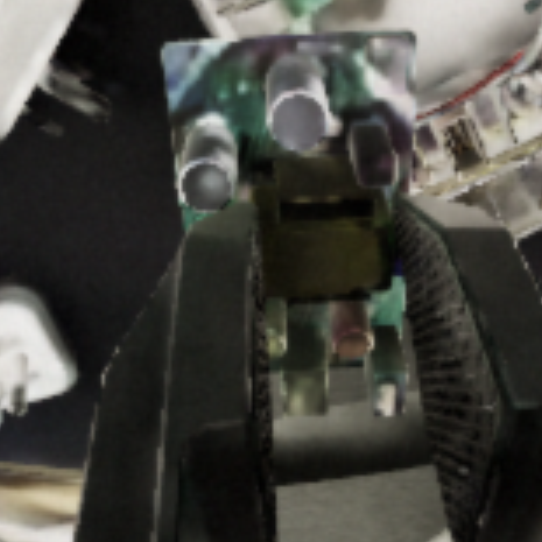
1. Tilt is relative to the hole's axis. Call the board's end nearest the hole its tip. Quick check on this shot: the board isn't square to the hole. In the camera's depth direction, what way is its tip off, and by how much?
Away from the camera, 4°
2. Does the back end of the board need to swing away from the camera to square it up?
Yes
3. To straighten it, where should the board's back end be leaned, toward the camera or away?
It should be leaned away from the camera.
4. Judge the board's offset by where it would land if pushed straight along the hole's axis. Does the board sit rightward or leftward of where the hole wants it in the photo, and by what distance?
Leftward, 3.2 mm
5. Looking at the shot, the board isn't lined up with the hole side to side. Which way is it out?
Left
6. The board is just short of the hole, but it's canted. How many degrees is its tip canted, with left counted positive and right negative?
+8°
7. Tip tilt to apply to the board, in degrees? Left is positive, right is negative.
-8°
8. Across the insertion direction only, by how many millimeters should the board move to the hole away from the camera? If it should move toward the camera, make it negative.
-4.3 mm
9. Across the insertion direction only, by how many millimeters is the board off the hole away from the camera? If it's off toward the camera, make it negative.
+4.3 mm
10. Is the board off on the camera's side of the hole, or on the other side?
the other side
